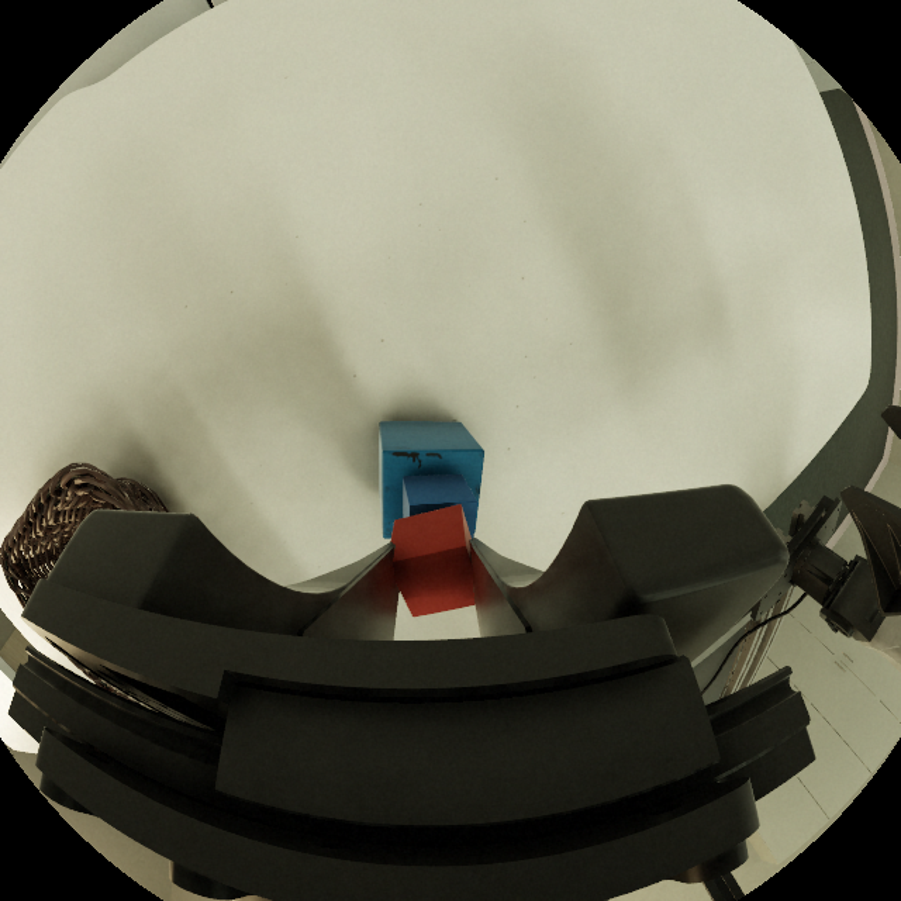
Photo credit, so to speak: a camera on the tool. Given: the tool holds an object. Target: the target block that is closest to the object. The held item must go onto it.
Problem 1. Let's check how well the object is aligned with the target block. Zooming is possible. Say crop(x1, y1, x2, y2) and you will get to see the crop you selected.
crop(340, 430, 520, 610)
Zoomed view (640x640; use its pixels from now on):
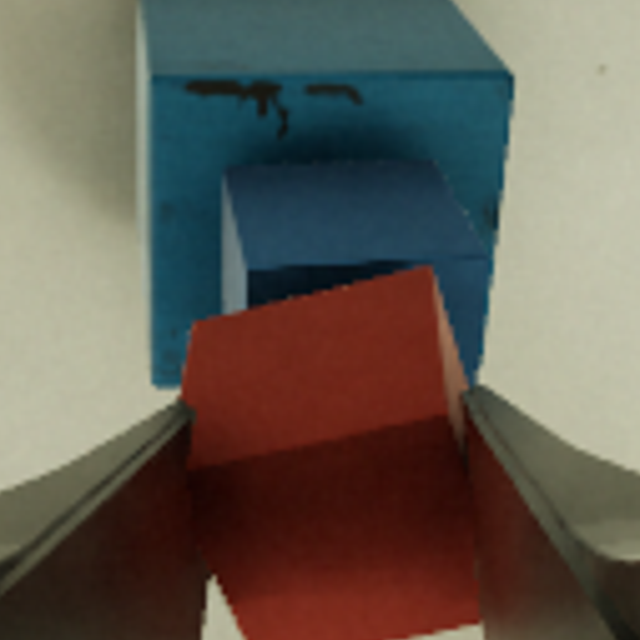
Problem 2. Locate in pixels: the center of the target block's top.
(365, 366)
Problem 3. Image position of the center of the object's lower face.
(345, 392)
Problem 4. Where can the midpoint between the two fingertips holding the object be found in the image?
(322, 423)
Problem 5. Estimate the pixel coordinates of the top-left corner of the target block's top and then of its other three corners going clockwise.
(244, 266), (492, 254), (472, 451), (245, 469)
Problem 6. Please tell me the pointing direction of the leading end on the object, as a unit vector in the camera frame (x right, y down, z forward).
[-0.03, -0.36, 0.93]
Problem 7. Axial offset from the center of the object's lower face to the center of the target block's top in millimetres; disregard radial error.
5.0 mm
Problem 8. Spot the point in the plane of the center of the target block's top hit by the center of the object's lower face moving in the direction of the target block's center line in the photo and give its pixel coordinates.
(338, 369)
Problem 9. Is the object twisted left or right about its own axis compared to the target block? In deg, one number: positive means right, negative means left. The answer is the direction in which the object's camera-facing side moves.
-18
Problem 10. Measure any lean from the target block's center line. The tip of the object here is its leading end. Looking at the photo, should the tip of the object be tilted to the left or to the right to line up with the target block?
To the left.
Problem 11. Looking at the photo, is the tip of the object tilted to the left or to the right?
To the right.
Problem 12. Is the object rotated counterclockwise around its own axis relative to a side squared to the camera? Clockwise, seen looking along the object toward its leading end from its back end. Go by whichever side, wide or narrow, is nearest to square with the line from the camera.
Yes
